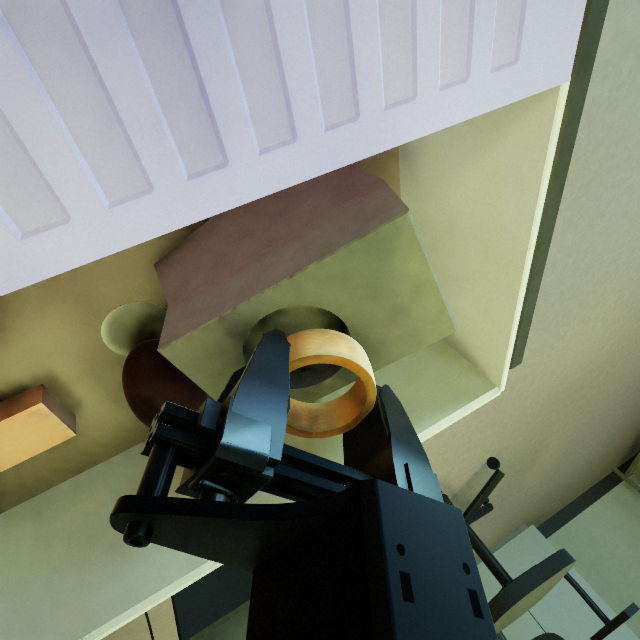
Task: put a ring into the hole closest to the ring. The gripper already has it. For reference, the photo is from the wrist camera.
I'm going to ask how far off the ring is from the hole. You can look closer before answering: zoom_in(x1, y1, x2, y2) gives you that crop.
zoom_in(170, 200, 440, 470)
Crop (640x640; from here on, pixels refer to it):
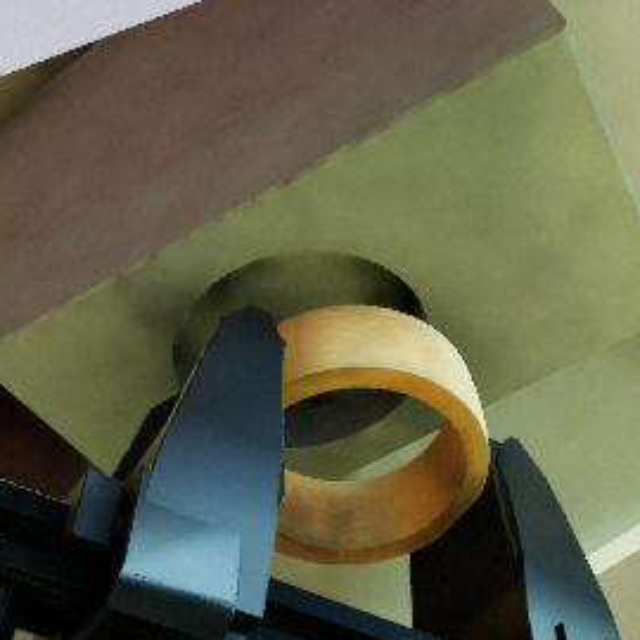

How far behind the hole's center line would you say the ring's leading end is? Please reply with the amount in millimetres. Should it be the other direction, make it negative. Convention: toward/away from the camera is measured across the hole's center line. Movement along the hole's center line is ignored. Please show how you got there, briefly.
Leading end at (347, 407), hole at (303, 356)
Gap along the axis ≈ 7.5 mm
Pushed straight in, it lands at (340, 375)
Its miss has a component of 25.7 px away from the viewer
Scale that way ≈ 4.54 px/mm
Offset = 25.7 / 4.54 = 5.7 mm
Answer: 5.7

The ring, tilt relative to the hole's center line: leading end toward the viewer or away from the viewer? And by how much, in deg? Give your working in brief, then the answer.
Leading end at (347, 407)
10 mm back along its center line: (352, 451)
If it were straight, that would be at (357, 453)
The difference has a component of 3.5 px toward the viewer
At about 4.53 px/mm, that's 3.5 / 4.53 = 0.8 mm
Its rear end leans asin(0.8 / 10) = 5° that way, so its leading end points away from the viewer
Answer: away, 5°

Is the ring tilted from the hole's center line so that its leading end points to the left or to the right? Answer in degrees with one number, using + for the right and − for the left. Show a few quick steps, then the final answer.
Leading end at (347, 407)
10 mm back along its center line: (352, 451)
If it were straight, that would be at (357, 453)
The difference has a component of 4.8 px to the left
At about 6.66 px/mm, that's 4.8 / 6.66 = 0.7 mm
Its rear end leans asin(0.7 / 10) = 4° that way, so its leading end points to the right
Answer: 4

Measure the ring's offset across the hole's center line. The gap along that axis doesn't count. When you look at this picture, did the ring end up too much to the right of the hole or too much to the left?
right

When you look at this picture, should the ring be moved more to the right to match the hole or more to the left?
left
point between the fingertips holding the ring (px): (351, 409)
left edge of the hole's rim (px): (175, 382)
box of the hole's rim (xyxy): [171, 250, 429, 447]
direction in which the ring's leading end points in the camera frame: [-0.08, -0.55, 0.83]
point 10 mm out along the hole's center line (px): (310, 399)
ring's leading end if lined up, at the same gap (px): (309, 388)
